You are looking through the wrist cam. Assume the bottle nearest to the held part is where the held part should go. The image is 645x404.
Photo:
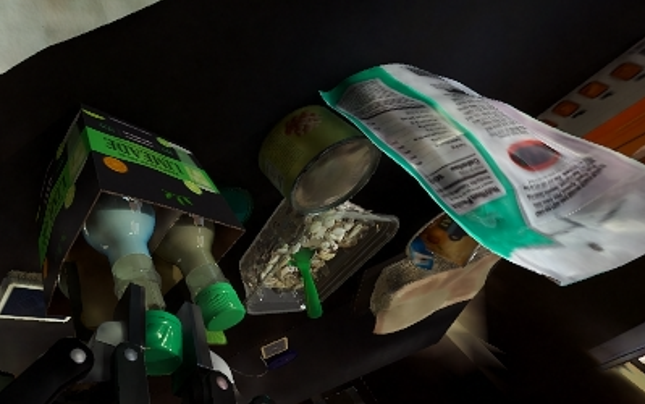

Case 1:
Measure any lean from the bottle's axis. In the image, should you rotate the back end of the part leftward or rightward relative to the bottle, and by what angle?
Rightward, 17.9°
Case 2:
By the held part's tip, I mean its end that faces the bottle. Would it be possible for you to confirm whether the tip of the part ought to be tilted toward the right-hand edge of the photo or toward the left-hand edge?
It ought to be tilted toward the left-hand edge.
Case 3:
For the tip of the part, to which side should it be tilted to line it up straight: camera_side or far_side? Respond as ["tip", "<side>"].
["tip", "camera_side"]
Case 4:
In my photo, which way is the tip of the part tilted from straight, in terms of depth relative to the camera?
Away from the camera
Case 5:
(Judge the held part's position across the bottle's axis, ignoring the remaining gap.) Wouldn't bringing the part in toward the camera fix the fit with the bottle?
No
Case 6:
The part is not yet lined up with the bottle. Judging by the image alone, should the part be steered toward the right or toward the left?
Toward the left
